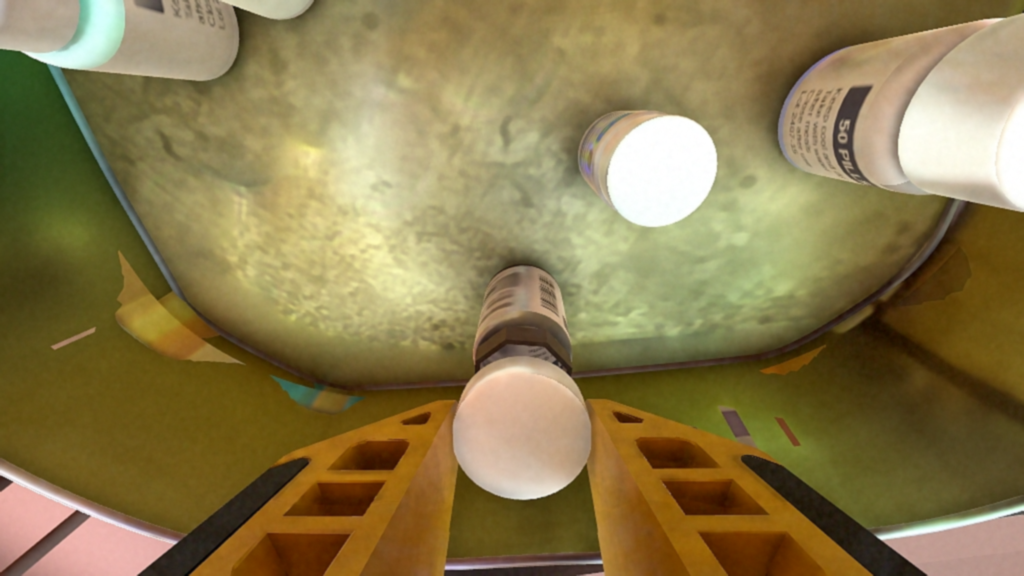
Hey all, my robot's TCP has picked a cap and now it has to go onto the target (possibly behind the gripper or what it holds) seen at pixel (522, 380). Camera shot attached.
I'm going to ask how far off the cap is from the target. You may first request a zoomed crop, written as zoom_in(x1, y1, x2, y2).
zoom_in(390, 300, 630, 540)
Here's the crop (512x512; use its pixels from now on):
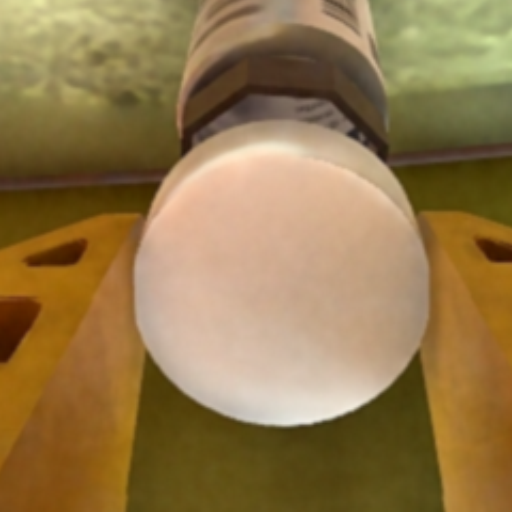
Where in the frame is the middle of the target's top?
(281,172)
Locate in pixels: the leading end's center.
(280,246)
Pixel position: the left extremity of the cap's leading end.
(145,243)
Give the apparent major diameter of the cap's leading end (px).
270 px
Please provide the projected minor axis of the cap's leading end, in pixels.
246 px
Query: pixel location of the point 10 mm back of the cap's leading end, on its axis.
(280,294)
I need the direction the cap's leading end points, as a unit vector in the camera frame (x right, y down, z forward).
[0.02, -0.19, 0.98]
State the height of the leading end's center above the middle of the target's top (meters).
0.0069 m
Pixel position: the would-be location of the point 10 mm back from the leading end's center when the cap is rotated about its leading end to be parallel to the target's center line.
(280,312)
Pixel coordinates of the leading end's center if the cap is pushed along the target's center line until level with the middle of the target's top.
(281,207)
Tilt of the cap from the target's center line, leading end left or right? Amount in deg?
left, 0.5 deg
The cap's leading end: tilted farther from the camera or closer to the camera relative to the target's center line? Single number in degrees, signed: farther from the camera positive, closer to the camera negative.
14.2
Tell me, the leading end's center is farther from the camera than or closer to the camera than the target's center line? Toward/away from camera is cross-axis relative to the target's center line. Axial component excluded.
farther
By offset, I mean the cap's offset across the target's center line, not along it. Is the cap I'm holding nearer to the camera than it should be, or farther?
It's farther than it should be.
